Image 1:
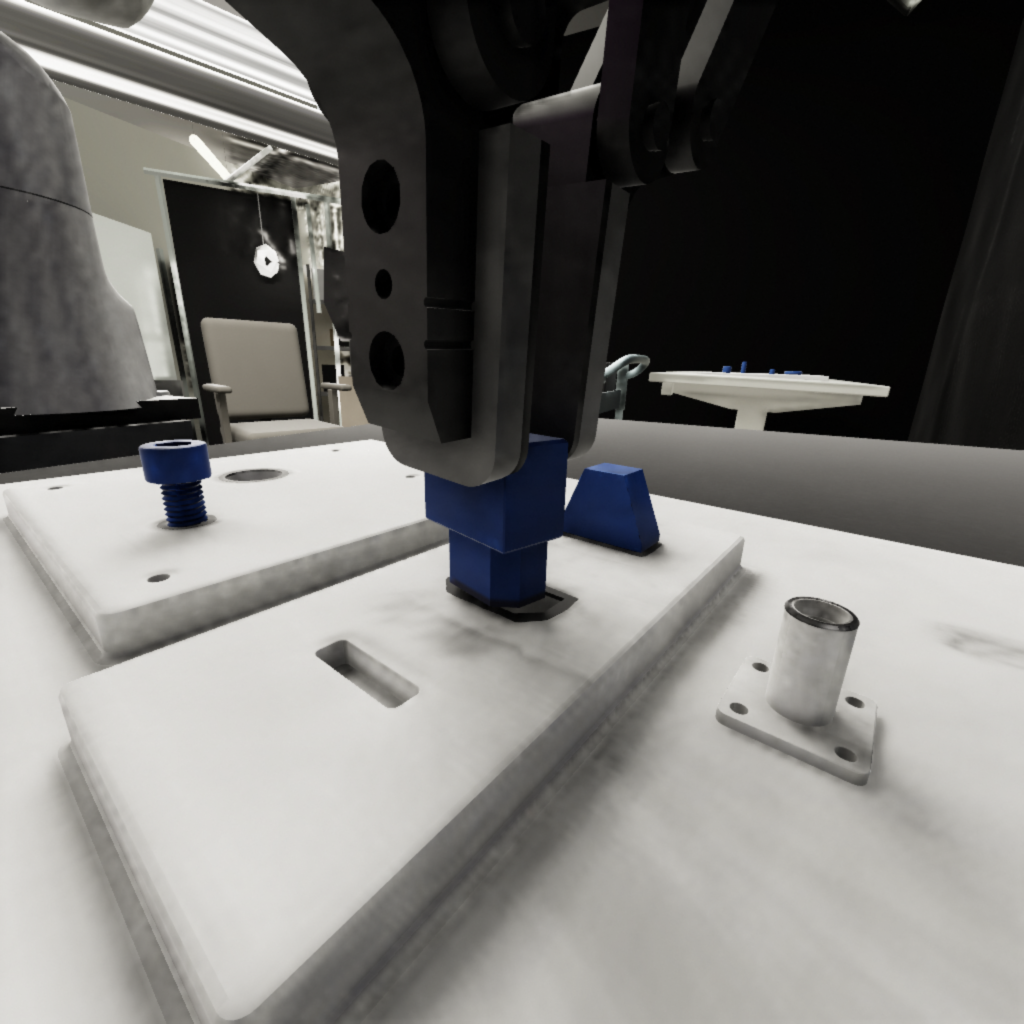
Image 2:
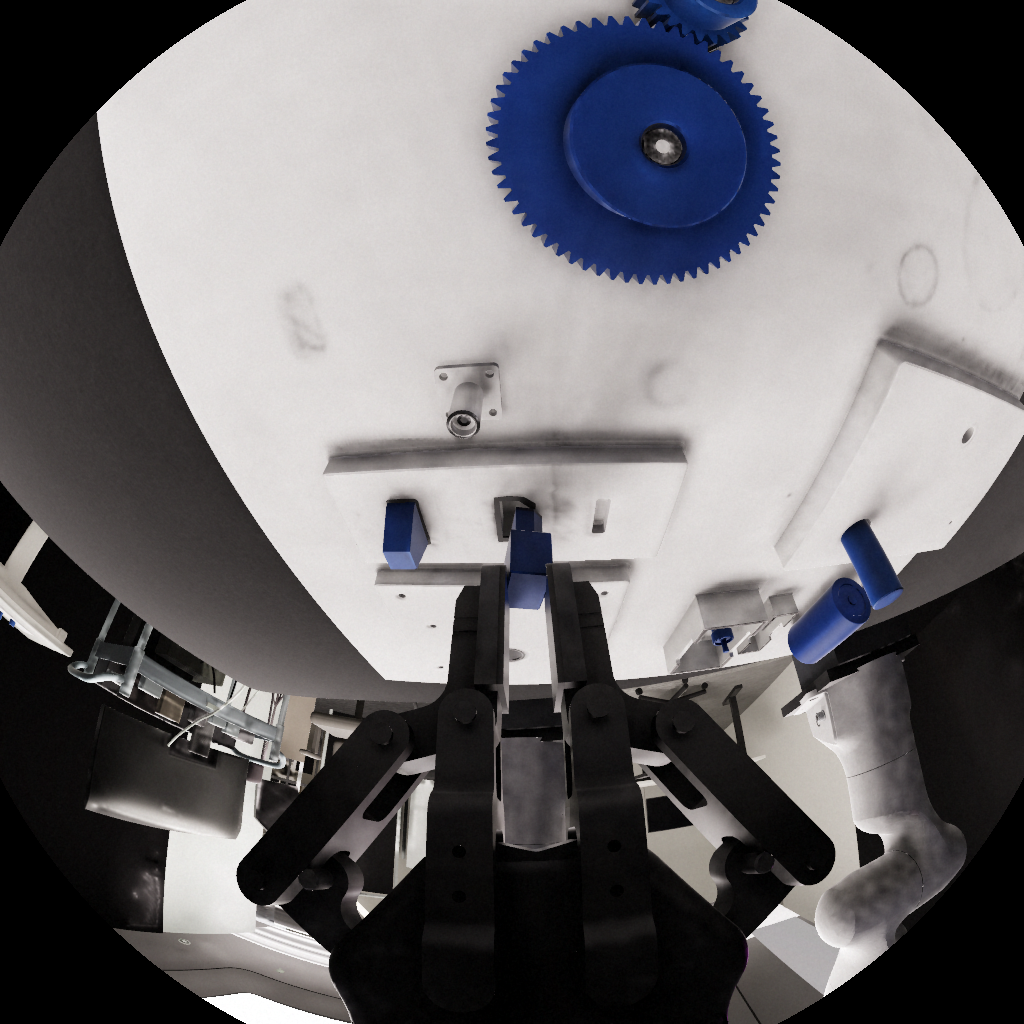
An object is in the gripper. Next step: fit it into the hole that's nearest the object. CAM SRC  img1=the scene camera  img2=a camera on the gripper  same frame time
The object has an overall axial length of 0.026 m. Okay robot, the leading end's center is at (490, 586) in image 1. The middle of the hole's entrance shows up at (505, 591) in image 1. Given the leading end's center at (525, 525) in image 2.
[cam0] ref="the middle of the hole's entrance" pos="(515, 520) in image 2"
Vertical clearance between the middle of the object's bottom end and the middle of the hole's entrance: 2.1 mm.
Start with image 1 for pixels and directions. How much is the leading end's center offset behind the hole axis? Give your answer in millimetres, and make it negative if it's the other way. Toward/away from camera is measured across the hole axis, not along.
-2.1
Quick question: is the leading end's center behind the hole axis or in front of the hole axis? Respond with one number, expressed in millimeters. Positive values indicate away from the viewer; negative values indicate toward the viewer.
-2.1
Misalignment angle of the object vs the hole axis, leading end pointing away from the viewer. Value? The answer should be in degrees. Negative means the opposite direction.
-1
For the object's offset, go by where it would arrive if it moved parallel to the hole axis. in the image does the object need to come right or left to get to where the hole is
right
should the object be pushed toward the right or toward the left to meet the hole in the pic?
toward the right
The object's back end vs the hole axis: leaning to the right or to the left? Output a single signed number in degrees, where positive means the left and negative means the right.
0
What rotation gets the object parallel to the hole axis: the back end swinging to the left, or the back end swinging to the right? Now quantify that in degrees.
0°
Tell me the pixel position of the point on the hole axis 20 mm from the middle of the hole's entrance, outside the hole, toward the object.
(508, 480)
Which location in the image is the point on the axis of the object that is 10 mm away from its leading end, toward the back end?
(490, 530)
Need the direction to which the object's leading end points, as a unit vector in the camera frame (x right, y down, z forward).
[-0.02, 0.96, 0.29]
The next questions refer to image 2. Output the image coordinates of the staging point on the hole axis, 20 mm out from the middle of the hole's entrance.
(515, 569)
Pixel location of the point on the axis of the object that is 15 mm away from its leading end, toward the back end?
(525, 563)
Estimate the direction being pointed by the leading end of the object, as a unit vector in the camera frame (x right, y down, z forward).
[0.02, -0.74, 0.67]
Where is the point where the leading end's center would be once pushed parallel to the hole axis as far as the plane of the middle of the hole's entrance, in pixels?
(525, 521)
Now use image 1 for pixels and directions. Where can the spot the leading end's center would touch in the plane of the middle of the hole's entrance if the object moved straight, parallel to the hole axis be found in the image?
(490, 597)
